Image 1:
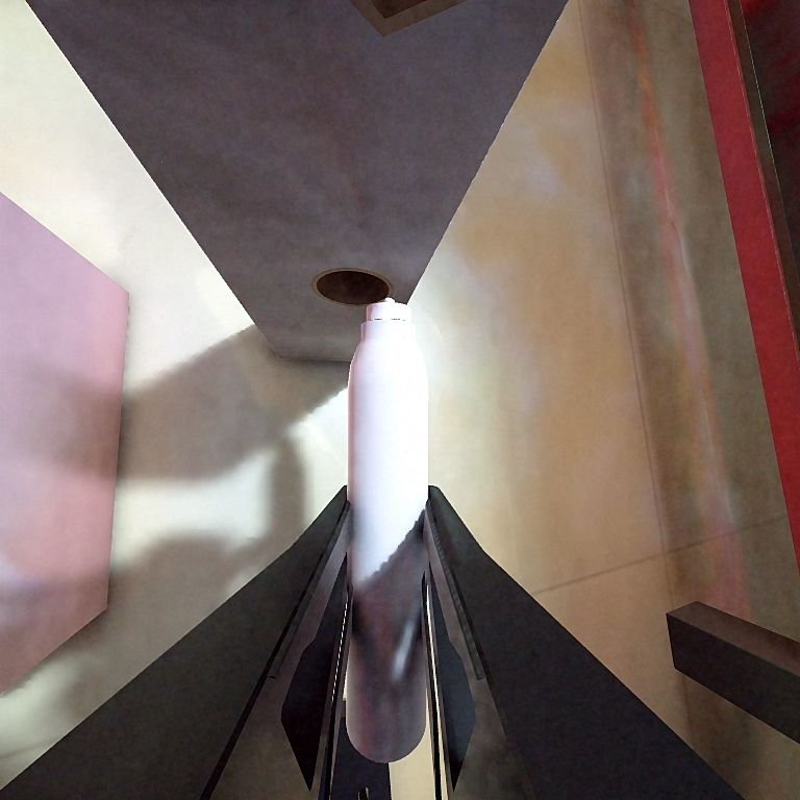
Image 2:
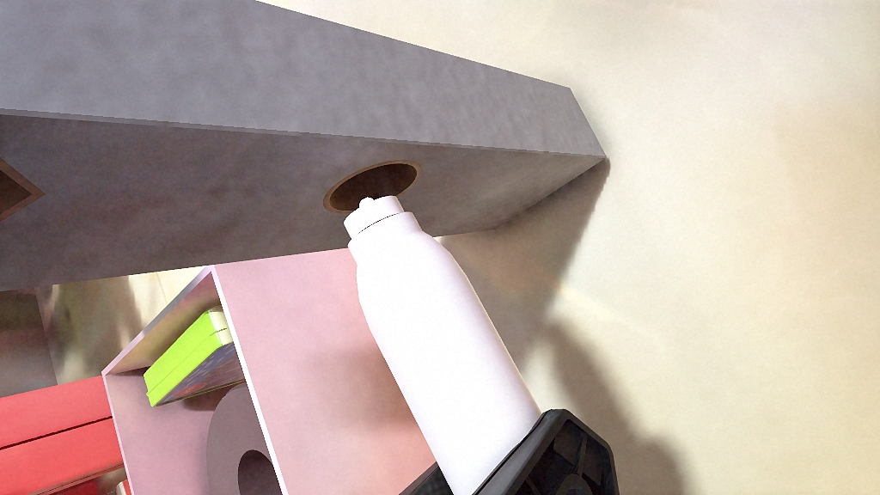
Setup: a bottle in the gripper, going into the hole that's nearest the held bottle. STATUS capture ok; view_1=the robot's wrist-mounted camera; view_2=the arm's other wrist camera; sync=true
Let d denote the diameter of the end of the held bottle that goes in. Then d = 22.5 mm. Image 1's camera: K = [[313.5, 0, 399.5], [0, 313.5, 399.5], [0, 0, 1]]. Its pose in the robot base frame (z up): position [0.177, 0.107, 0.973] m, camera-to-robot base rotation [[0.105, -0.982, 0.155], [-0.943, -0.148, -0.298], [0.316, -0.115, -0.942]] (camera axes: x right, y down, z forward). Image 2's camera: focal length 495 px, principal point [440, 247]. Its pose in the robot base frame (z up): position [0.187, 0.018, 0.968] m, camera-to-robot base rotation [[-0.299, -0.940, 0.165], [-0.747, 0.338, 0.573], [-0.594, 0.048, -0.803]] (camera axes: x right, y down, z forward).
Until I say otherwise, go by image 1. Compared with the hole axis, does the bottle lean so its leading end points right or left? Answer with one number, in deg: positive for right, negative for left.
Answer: 0
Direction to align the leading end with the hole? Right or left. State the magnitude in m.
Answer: 0.011 m left
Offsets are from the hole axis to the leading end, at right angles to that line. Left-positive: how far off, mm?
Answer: -11 mm
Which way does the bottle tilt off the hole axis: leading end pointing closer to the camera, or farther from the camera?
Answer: Closer
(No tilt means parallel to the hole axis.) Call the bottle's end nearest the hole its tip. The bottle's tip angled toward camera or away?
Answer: toward
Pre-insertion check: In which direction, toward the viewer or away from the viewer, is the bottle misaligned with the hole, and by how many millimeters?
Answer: Toward the viewer, 12 mm
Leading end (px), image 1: [388, 297]
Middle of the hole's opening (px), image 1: [353, 289]
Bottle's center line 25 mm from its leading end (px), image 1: [388, 385]
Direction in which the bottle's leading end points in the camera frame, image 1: [0.01, -1.00, -0.01]
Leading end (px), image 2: [364, 198]
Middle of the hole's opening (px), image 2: [374, 188]
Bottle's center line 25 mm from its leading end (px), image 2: [417, 300]
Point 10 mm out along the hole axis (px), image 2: [388, 223]
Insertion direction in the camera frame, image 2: [-0.38, -0.90, 0.23]
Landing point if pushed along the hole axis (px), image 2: [351, 167]
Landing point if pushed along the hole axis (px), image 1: [388, 271]
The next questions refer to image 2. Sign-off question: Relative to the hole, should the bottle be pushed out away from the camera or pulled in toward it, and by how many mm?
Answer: Out away from the camera, 16 mm
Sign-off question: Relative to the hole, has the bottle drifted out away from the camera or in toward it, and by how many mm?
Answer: In toward the camera, 16 mm
